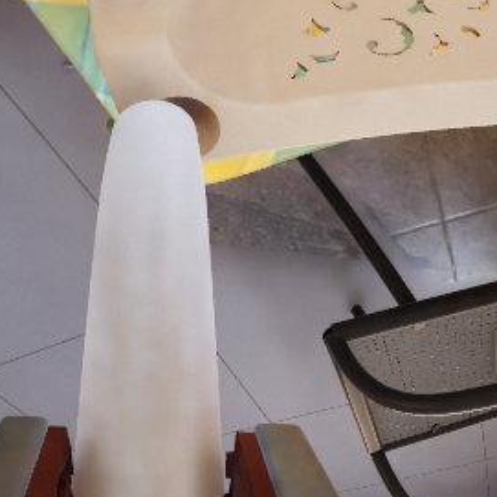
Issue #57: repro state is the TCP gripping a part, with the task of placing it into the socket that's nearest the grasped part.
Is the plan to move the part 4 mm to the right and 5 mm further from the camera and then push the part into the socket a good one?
Yes. It's already straight, so go ahead.

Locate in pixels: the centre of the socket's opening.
[178, 130]

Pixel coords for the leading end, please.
[154, 133]

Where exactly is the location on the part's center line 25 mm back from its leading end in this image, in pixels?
[152, 223]

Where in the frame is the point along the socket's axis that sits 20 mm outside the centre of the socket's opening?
[180, 195]

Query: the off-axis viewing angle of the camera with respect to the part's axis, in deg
34

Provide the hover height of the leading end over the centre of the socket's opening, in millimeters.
8

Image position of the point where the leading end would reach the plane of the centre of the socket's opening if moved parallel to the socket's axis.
[154, 110]

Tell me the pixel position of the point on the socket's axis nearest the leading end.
[178, 154]

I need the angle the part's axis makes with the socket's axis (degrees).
1
